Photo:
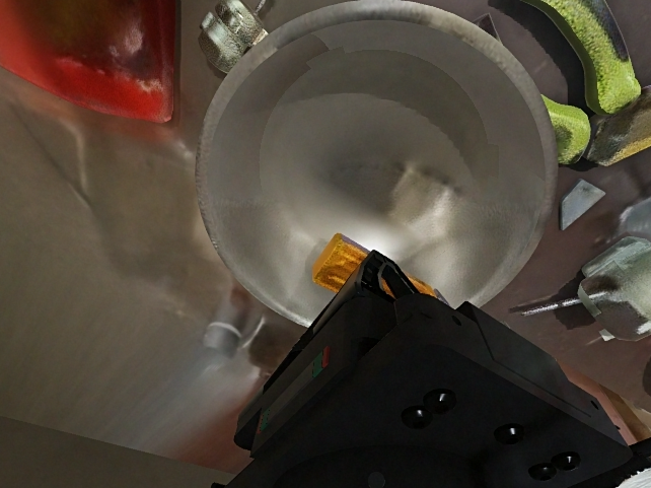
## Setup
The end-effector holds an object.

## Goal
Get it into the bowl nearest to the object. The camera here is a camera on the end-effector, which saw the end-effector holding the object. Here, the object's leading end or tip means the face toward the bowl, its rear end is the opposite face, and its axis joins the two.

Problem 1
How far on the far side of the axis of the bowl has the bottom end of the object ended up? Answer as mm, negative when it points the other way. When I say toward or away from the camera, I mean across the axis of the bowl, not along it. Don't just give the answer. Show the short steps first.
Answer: Leading end at [389, 285], bowl at [372, 226]
Gap along the axis ≈ 12.4 mm
Pushed straight in, it lands at [388, 271]
Its miss has a component of 45.9 px farther from the camera
Scale that way ≈ 1.59 px/mm
Offset = 45.9 / 1.59 = 28.9 mm
Answer: 28.9

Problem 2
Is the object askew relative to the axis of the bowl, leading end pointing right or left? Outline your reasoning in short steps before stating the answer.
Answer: Leading end at [389, 285]
10 mm back along its center line: [393, 297]
If it were straight, that would be at [390, 298]
The difference has a component of 3.3 px right
At about 1.99 px/mm, that's 3.3 / 1.99 = 1.7 mm
Its rear end leans asin(1.7 / 10) = 10° that way, so its leading end points left
Answer: Left
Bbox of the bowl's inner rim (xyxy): [209, 21, 544, 334]
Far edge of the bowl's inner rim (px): [378, 334]
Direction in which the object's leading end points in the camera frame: [-0.14, -0.61, 0.78]
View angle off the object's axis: 39 degrees
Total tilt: 10 degrees
